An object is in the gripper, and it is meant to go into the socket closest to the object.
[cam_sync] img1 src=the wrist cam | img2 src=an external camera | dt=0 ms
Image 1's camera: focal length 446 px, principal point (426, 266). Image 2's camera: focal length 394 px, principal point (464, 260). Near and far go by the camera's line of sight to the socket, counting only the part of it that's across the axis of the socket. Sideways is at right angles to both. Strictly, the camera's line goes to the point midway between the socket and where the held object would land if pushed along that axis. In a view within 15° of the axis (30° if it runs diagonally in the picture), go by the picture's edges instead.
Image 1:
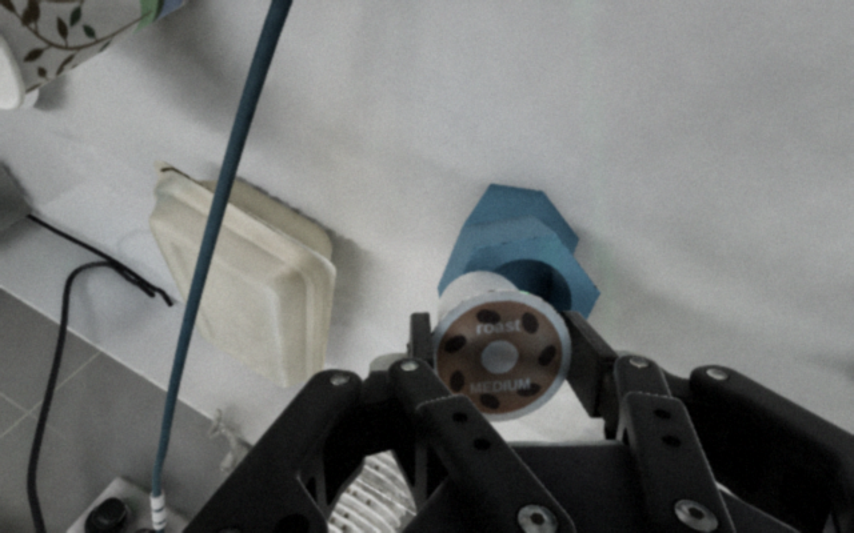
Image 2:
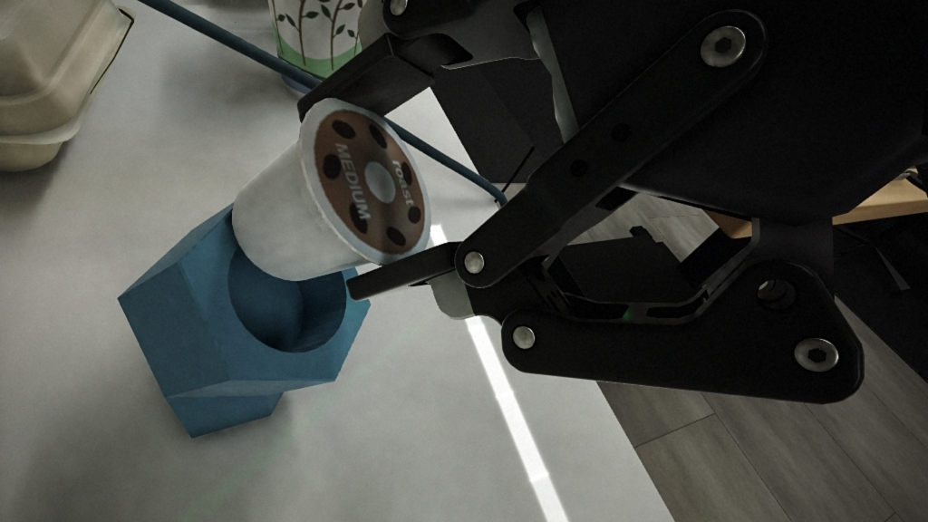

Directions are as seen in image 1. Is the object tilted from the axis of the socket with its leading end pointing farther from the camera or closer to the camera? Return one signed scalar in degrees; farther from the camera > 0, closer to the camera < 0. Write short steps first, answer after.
If it were straight, the object would be seen about 25° from end-on
It's seen about 25° from end-on
Its rear end leans 25 - 25 = 0°
So: 0
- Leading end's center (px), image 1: (478, 309)
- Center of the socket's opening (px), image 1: (522, 306)
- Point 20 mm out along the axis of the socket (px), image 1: (534, 326)
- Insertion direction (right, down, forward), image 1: [-0.04, -0.31, 0.95]
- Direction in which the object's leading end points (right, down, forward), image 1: [-0.05, -0.30, 0.95]
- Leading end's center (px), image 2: (284, 230)
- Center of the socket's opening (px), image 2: (295, 287)
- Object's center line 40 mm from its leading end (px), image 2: (367, 187)
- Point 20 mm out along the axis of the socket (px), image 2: (333, 271)
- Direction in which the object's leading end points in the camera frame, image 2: [-0.83, 0.28, 0.47]
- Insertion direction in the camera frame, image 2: [-0.83, 0.29, 0.49]
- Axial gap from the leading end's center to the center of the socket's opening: 2.6 mm
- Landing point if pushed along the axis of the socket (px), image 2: (279, 232)
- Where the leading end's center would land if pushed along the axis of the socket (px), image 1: (478, 307)
